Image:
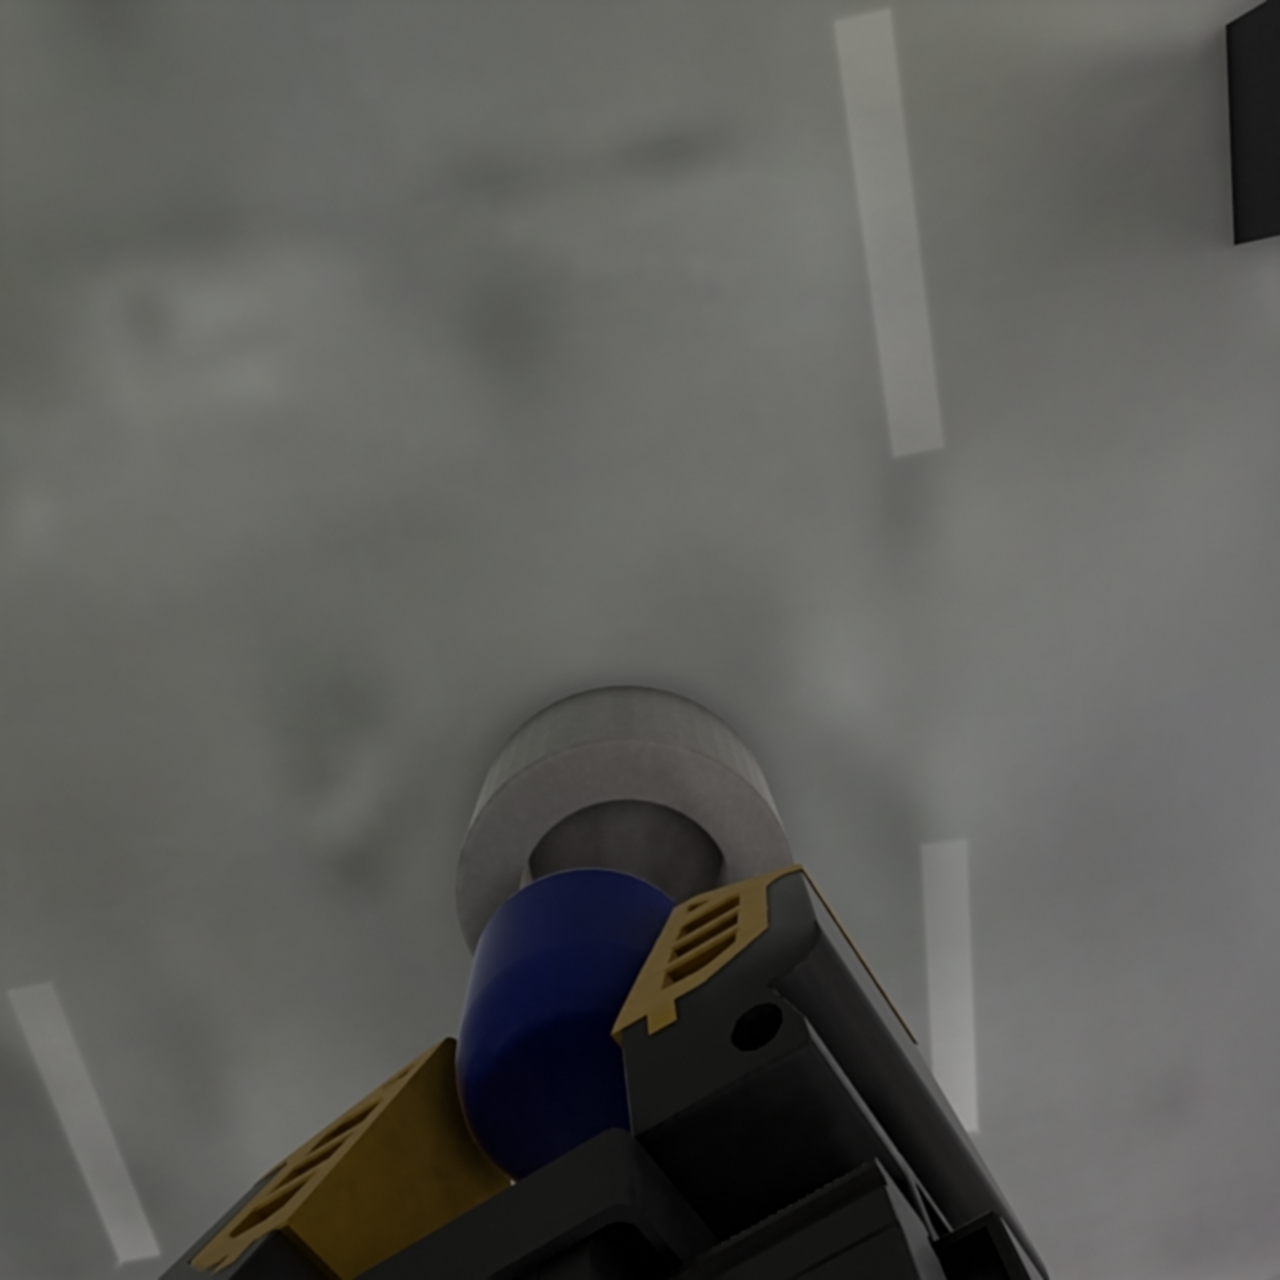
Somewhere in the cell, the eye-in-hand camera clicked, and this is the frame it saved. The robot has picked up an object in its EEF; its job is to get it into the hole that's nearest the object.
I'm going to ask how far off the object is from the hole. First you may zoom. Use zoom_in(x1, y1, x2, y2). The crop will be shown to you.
zoom_in(350, 600, 870, 1120)
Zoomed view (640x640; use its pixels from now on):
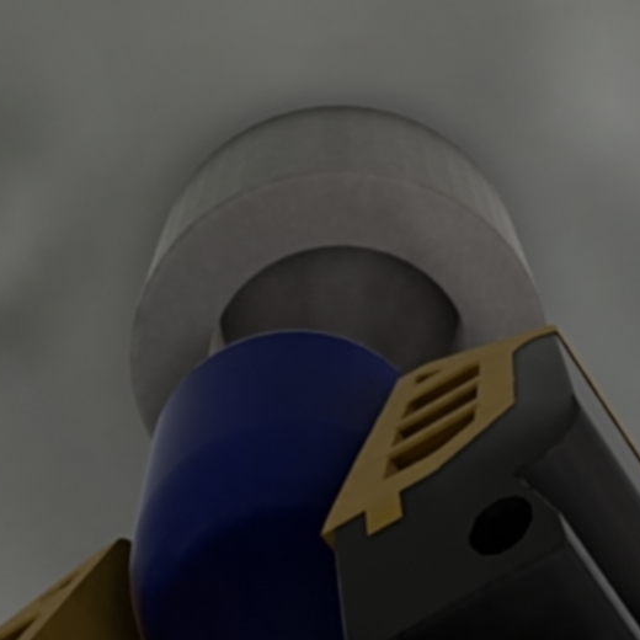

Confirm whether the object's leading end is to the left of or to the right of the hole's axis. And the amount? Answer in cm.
0.73 cm left

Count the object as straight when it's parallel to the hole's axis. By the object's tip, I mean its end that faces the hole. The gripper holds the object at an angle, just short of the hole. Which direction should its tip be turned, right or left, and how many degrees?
Right, 1.6 degrees

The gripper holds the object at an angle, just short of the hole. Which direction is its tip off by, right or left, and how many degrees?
Left, 1.6 degrees

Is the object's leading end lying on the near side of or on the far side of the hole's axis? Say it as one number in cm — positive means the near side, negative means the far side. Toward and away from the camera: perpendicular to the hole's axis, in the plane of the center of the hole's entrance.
-0.52

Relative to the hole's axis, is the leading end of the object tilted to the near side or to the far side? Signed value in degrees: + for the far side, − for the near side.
0.3
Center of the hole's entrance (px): (340, 366)
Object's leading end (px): (294, 450)
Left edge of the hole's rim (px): (208, 364)
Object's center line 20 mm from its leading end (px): (294, 533)
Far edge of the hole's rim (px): (337, 480)
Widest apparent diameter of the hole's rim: 263 px
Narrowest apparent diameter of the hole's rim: 234 px
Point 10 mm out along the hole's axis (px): (340, 398)
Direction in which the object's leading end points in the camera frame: [-0.05, -0.25, 0.97]
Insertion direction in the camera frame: [-0.02, -0.26, 0.97]

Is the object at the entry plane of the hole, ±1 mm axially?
No
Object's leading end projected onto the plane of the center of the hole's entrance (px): (297, 393)
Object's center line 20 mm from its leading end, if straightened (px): (289, 533)
